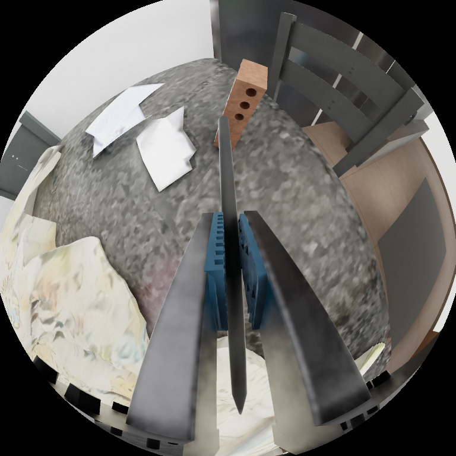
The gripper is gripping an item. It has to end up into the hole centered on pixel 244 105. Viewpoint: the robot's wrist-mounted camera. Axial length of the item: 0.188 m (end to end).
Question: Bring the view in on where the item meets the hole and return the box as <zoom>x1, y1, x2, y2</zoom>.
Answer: <zoom>170, 60, 270, 160</zoom>
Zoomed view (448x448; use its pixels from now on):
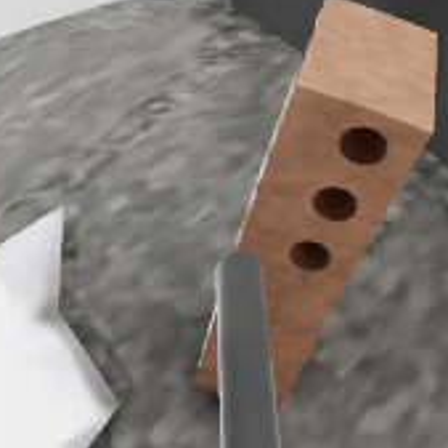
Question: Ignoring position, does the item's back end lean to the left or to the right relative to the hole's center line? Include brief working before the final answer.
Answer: Leading end at (238, 263)
30 mm back along its center line: (246, 376)
If it were straight, that would be at (201, 396)
The difference has a component of 40.5 px to the right
At about 6.95 px/mm, that's 40.5 / 6.95 = 5.8 mm
Its back end leans asin(5.8 / 30) = 11° that way, so its leading end points to the left
Final answer: Right
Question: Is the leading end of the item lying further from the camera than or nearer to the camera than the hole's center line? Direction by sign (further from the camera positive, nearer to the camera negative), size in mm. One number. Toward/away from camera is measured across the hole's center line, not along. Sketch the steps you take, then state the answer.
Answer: Leading end at (238, 263), hole at (334, 204)
Gap along the axis ≈ 28.3 mm
Pushed straight in, it lands at (266, 172)
Its miss has a component of 16.2 px nearer to the camera
Scale that way ≈ 3.83 px/mm
Offset = 16.2 / 3.83 = 4.2 mm
Final answer: -4.2
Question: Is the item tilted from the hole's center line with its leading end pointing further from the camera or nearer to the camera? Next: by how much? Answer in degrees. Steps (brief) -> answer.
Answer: If it were straight, the item would be seen about 44° from end-on
It's seen about 33° from end-on
Its back end leans 44 - 33 = 11° nearer to the camera, so its leading end points further from the camera
Final answer: Further, 11 deg
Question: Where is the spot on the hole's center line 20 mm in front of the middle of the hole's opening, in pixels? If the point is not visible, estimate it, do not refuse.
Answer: (322, 267)
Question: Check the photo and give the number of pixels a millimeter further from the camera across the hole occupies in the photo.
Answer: 3.8
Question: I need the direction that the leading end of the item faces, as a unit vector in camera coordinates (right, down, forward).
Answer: [-0.05, -0.95, 0.31]
